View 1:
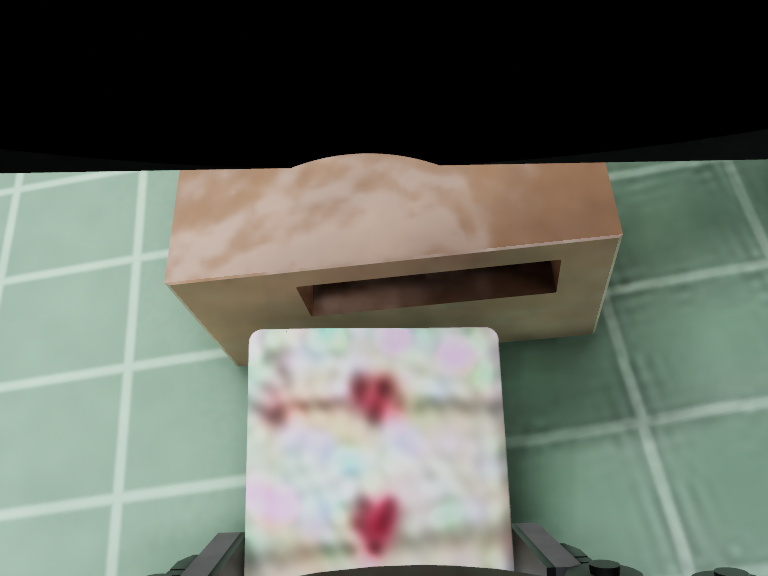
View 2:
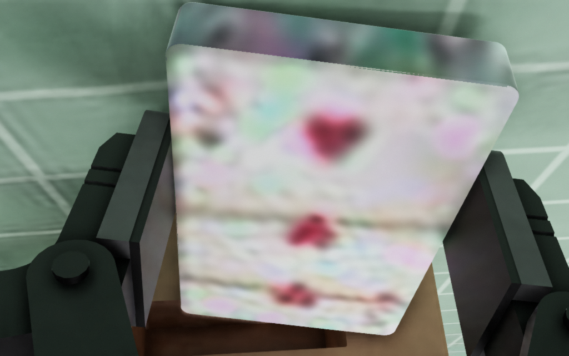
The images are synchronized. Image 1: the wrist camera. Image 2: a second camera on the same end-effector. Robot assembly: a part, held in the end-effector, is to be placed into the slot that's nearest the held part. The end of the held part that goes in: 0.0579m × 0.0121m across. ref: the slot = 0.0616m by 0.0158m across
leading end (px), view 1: [372, 331]
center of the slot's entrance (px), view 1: [428, 289]
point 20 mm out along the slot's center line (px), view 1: [434, 366]
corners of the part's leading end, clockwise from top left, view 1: [250, 329], [494, 324], [485, 333], [258, 338]
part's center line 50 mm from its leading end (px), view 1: [377, 552]
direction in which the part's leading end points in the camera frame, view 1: [-0.03, -0.97, 0.24]
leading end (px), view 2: [289, 305]
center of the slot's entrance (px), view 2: [237, 324]
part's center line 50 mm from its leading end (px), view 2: [315, 191]
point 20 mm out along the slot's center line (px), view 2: [238, 307]
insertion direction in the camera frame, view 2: [-0.08, 0.43, 0.90]
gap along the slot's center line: 8.4 mm
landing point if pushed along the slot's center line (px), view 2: [286, 312]
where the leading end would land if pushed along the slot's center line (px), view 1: [372, 300]

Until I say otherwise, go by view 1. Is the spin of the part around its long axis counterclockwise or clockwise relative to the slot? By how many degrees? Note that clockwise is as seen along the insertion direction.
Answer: clockwise, 8.8 deg

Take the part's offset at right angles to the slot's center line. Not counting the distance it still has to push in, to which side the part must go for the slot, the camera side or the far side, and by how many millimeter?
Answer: To the camera side, 4.0 mm.

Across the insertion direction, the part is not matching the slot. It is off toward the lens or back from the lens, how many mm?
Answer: Back from the lens, 4.0 mm.

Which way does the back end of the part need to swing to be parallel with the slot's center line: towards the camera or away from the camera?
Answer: towards

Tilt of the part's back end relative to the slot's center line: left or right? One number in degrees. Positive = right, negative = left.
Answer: -1.2

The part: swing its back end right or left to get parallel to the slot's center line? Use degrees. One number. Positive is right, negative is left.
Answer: 1.2

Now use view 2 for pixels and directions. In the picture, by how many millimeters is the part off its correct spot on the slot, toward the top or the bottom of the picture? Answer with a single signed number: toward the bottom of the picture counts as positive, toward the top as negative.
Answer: -3.6 mm

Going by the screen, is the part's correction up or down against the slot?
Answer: The correction is down on the screen.
